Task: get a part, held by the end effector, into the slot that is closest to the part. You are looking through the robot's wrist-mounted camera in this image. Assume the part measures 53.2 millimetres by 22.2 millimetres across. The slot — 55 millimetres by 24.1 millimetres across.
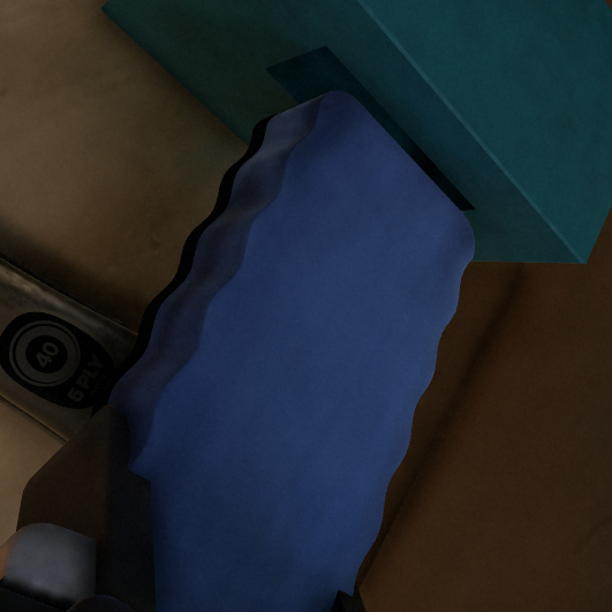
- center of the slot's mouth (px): (371, 140)
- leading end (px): (376, 167)
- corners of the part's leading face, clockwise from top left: (277, 113), (345, 83), (473, 220), (401, 234)
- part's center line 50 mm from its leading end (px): (287, 363)
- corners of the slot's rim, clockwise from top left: (264, 68), (324, 44), (476, 209), (407, 213)
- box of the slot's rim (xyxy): [264, 44, 476, 213]
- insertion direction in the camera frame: [0.49, -0.81, 0.33]
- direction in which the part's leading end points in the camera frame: [0.39, -0.80, 0.46]
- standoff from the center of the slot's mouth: 8.6 mm
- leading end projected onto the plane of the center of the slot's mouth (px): (394, 138)
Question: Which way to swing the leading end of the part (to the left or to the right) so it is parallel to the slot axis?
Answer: right
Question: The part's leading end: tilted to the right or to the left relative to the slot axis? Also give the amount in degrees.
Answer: left, 4.9°
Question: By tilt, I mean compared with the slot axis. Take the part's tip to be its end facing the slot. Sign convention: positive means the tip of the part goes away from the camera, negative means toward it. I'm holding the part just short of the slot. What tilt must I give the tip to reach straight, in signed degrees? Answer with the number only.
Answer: -7.8
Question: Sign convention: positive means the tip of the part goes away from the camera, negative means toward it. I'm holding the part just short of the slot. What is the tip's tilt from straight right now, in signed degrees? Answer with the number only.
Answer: 7.8
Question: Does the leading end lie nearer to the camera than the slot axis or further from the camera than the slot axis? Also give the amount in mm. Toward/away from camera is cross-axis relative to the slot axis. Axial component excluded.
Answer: nearer, 5.9 mm
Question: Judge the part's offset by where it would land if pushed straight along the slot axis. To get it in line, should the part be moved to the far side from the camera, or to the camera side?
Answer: To the far side from the camera, 5.9 mm.
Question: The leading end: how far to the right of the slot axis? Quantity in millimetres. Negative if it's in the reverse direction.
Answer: 4.2
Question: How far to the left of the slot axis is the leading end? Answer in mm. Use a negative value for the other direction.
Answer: -4.2
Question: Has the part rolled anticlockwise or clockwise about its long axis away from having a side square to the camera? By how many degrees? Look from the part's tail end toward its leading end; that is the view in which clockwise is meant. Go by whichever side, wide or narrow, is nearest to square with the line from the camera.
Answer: clockwise, 33.8°
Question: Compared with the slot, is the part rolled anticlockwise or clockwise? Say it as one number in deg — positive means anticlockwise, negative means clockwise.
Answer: -0.4
